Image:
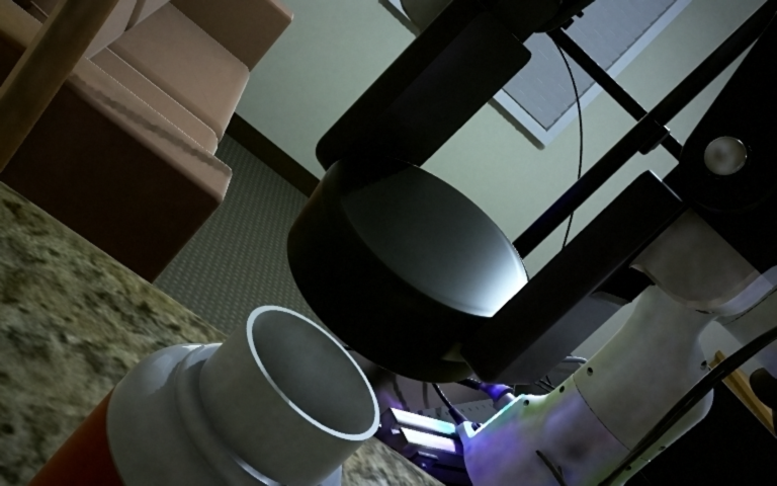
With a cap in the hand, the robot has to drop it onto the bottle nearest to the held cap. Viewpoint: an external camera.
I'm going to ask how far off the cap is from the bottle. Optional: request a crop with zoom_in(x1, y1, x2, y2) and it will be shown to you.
zoom_in(100, 26, 560, 486)
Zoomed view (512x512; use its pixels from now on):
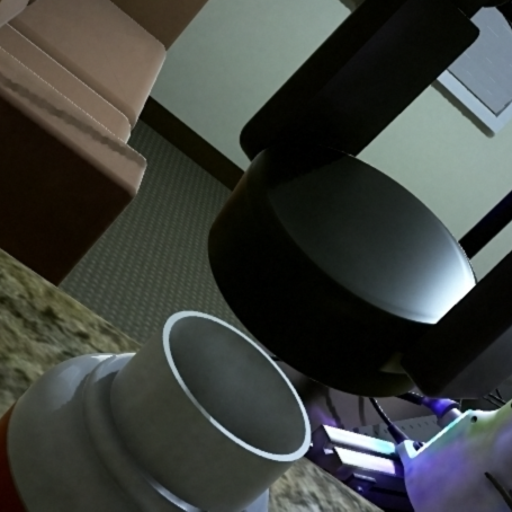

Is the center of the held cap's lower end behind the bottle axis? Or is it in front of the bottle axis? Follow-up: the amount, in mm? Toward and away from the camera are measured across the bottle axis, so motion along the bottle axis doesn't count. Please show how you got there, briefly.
Leading end at [322, 294], bottle at [239, 382]
Gap along the axis ≈ 22.5 mm
Pushed straight on, it lands at [228, 388]
Its miss has a component of 11.8 px toward the viewer
Scale that way ≈ 2.82 px/mm
Offset = 11.8 / 2.82 = 4.2 mm
So: 4.2 mm in front

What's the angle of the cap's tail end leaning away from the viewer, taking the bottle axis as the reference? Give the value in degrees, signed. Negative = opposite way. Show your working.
If it were straight, the cap would be seen about 71° from end-on
It's seen about 58° from end-on
Its tail end leans 71 - 58 = 13° toward the viewer, so its leading end points away from the viewer
So: -13
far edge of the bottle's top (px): [267, 353]
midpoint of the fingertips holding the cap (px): [348, 269]
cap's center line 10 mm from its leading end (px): [357, 248]
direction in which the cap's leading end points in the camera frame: [-0.52, 0.70, 0.50]
